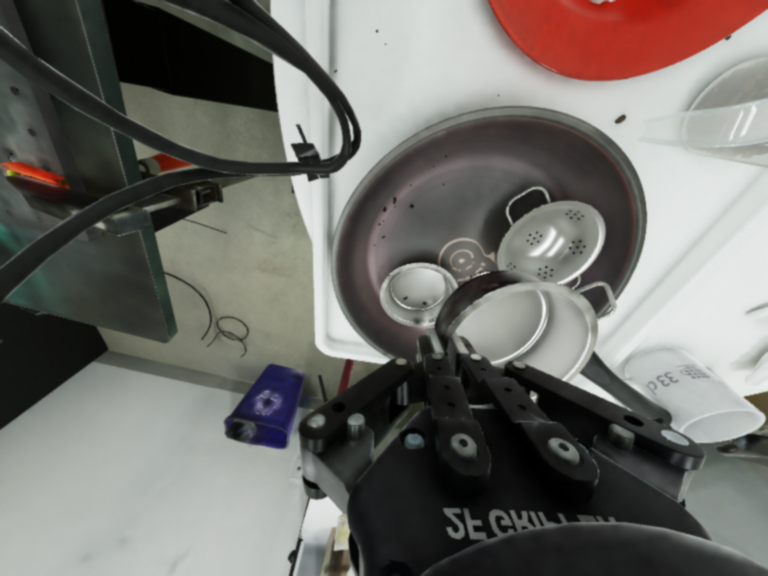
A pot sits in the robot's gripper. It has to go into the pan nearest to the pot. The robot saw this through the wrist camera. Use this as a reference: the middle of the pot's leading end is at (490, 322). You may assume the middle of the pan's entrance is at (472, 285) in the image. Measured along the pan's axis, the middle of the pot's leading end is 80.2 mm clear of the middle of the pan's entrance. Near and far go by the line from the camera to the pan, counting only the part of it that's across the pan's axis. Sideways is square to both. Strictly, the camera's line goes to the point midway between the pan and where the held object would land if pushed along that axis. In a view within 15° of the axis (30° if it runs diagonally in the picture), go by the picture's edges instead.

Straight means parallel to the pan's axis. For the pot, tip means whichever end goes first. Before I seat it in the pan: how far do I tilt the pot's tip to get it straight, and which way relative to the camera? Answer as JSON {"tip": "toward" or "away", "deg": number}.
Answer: {"tip": "toward", "deg": 5}

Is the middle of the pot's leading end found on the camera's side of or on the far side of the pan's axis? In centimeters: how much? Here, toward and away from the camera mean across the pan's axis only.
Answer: 1.80 cm to the camera's side

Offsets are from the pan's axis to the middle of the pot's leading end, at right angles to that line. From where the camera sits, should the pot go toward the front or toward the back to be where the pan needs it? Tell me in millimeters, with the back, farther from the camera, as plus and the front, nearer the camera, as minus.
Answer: +18.0 mm

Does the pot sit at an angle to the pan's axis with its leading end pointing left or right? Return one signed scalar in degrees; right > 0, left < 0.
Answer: -10

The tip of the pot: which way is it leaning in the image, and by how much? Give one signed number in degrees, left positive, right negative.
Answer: 10°
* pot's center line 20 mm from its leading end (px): (503, 338)
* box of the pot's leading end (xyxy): [435, 270, 546, 365]
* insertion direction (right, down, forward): [0.08, -0.55, 0.83]
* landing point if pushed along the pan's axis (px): (468, 271)
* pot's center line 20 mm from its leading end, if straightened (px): (499, 341)
